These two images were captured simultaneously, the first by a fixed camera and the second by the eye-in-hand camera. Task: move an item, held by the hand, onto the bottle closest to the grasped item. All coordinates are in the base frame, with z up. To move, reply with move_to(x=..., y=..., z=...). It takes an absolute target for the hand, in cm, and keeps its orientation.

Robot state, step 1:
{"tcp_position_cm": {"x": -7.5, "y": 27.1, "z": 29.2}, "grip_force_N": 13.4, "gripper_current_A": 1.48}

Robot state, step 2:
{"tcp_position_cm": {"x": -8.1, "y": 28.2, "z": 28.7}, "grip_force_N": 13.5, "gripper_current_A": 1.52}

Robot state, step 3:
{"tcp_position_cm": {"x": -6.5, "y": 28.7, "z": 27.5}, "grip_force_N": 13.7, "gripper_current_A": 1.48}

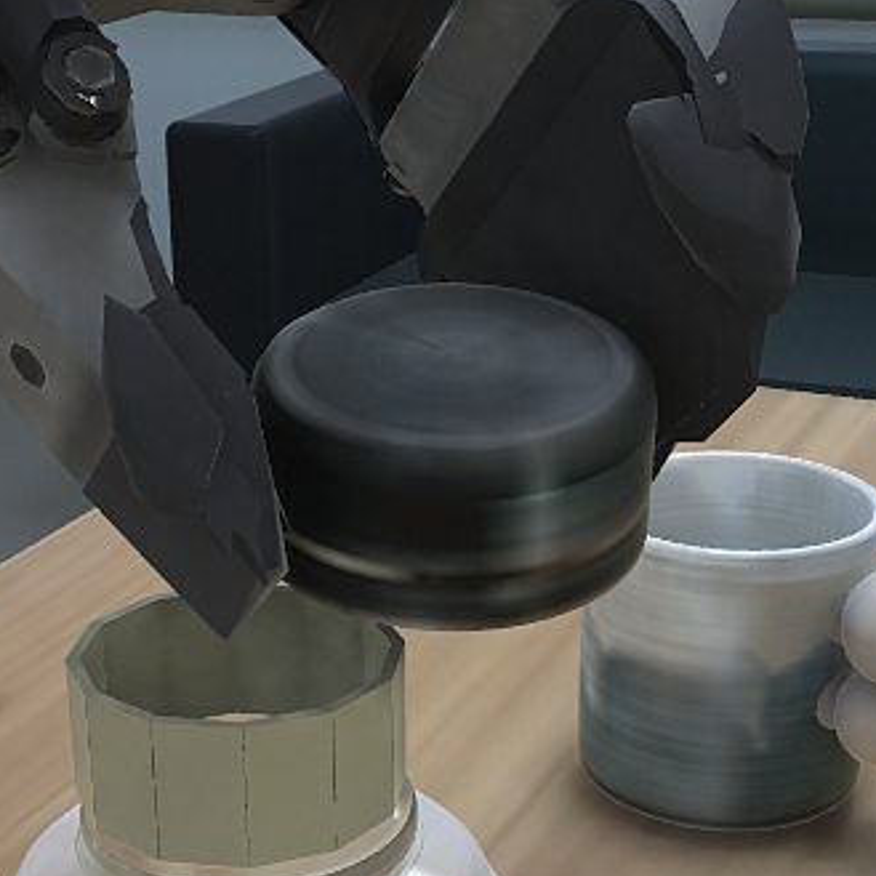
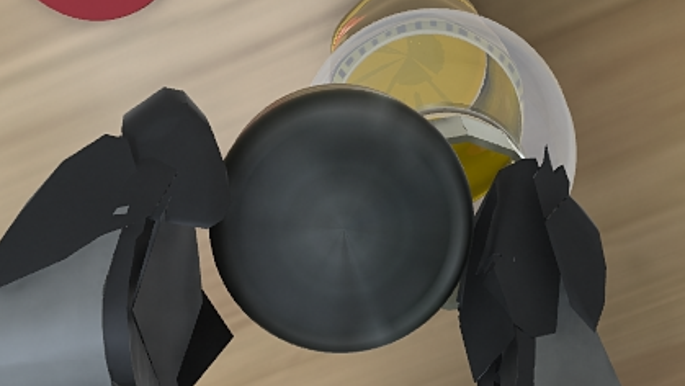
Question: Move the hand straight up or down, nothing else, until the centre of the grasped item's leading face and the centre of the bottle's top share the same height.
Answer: move_to(x=-6.5, y=28.7, z=26.4)
